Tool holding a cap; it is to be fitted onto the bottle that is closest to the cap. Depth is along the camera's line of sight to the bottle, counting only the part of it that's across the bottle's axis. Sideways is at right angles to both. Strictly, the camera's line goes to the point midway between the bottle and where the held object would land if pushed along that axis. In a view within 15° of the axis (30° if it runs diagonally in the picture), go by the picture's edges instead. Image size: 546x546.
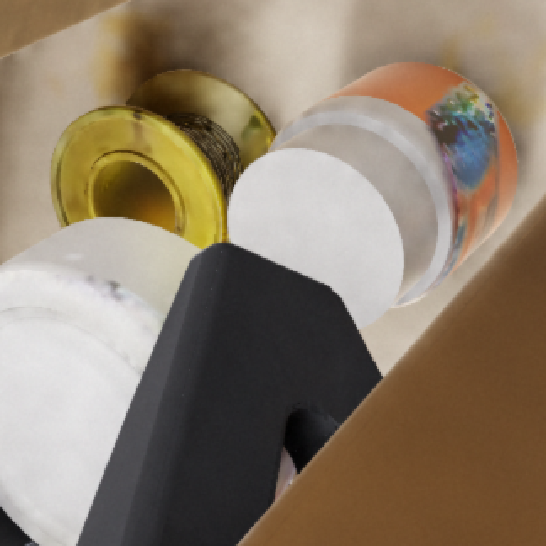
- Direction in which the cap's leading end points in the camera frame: [0.55, -0.39, 0.73]
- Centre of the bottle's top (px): (312, 242)
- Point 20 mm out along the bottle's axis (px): (233, 311)
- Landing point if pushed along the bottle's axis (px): (354, 202)
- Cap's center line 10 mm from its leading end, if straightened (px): (93, 427)
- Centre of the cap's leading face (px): (154, 374)

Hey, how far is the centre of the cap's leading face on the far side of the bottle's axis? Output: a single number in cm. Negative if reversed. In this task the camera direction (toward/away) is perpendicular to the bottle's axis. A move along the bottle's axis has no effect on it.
-0.85
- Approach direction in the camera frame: [0.55, -0.39, 0.74]

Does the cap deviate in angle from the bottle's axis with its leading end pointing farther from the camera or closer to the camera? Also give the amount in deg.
Closer, 1°
